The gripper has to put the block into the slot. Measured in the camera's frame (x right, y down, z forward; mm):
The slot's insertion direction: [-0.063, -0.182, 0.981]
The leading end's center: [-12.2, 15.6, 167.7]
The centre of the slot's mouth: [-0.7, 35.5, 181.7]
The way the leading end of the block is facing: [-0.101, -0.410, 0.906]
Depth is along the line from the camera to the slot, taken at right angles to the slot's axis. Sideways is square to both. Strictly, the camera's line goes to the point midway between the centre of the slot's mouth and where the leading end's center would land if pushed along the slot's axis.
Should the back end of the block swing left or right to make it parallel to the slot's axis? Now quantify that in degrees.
1 degree left

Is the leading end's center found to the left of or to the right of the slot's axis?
left

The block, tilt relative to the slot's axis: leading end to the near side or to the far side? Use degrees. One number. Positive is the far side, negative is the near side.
-14

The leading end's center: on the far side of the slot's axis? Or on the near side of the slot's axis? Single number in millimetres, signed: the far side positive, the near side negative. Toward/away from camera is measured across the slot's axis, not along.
-22.9
